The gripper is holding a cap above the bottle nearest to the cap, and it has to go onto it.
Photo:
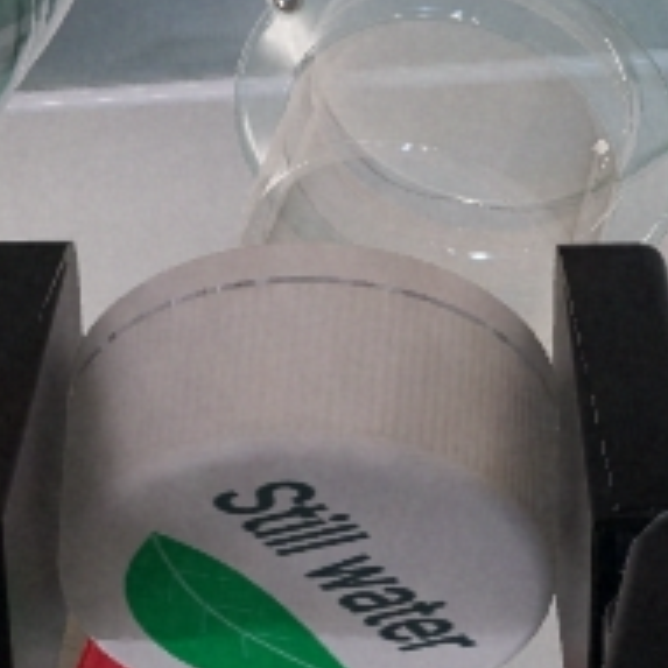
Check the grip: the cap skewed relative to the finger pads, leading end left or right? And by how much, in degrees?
right, 1 deg
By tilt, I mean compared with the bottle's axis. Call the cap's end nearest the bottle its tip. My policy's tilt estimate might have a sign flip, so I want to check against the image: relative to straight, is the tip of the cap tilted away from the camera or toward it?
The tip is tilted toward the camera.
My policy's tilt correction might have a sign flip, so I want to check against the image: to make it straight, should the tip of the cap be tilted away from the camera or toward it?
The tip should be tilted away from the camera.
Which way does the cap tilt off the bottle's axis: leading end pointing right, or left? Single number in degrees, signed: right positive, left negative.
-14
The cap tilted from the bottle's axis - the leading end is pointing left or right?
left
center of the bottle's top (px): x=407, y=280
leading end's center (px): x=313, y=396
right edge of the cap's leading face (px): x=549, y=431
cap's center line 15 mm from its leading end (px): x=306, y=589
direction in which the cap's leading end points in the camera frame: [0.02, -0.69, 0.72]
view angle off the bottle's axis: 45 deg
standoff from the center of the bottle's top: 13.0 mm
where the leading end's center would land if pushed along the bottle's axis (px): x=361, y=267
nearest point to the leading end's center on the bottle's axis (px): x=363, y=410
